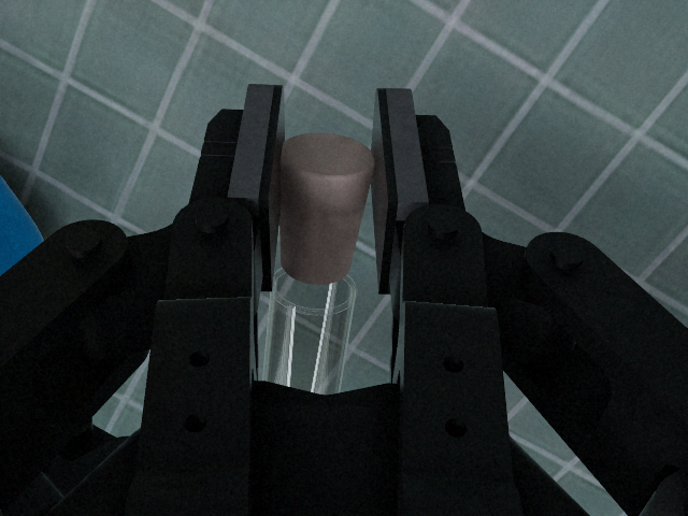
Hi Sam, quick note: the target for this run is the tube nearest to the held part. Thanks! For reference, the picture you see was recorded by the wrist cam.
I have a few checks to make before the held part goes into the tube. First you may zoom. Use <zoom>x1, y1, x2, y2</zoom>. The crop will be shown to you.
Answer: <zoom>180, 90, 440, 350</zoom>
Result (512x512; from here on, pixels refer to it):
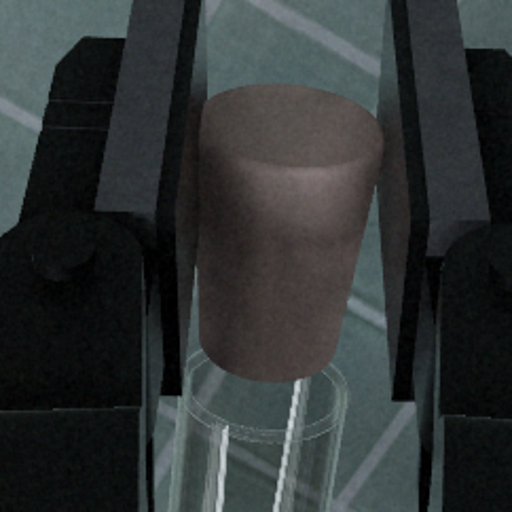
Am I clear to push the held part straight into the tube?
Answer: No. Tilt the held part's back end 3° away from the camera, pivoting on its leading end. Shift the held part 1.7 mm towards the camera. Then slide it straight in.
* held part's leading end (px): (267, 343)
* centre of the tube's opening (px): (264, 384)
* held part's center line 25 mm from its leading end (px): (288, 145)
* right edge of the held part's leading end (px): (336, 351)
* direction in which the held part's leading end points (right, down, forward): [-0.11, 0.82, 0.57]
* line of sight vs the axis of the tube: 56°
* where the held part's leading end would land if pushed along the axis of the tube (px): (263, 375)
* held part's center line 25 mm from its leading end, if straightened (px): (292, 141)
